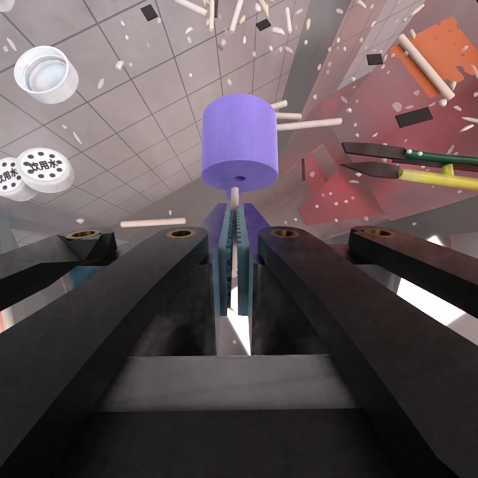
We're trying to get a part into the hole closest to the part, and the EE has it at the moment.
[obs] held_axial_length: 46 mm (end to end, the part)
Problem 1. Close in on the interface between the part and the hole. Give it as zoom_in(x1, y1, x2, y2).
zoom_in(190, 150, 290, 250)
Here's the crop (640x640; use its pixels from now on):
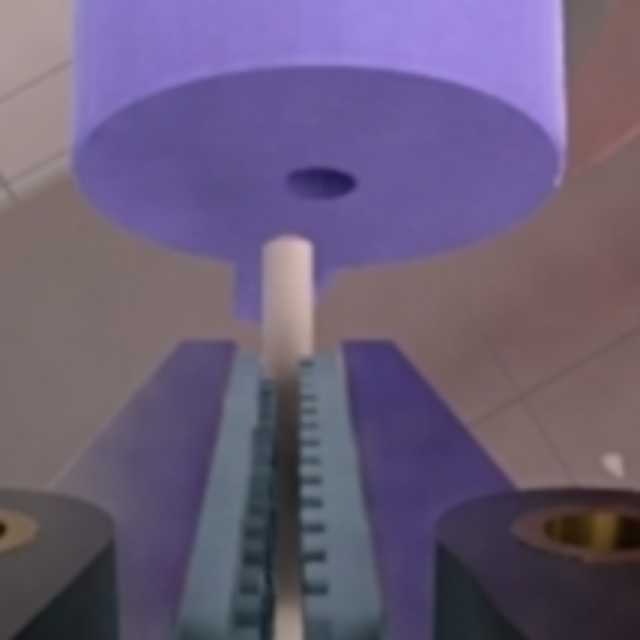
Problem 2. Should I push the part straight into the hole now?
Not yet. Tilt the part's rear end 5 degrees toward the camera, pivoting on its leading end. Move the part 3 mm right. Then push it straight in.
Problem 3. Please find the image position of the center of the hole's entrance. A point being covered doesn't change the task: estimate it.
x=317, y=184
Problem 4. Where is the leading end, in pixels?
x=287, y=240
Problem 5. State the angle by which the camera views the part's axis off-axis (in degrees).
74 degrees
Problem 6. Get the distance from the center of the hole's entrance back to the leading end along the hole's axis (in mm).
5 mm
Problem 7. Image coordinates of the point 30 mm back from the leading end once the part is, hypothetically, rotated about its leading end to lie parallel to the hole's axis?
x=288, y=582
